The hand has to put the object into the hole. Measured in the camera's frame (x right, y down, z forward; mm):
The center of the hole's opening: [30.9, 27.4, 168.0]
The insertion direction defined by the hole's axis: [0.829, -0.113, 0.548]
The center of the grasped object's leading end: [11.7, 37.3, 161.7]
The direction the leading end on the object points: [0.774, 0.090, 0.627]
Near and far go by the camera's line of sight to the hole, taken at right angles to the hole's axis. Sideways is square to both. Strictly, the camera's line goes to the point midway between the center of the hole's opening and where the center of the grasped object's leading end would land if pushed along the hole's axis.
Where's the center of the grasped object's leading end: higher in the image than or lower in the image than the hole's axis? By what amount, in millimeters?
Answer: 5.4 mm lower

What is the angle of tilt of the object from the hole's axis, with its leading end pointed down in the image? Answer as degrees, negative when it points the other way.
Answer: +9

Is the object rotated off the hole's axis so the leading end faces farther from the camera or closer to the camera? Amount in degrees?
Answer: 9 degrees farther

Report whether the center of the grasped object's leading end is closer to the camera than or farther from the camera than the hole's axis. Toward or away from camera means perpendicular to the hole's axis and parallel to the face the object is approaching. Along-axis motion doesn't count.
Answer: farther
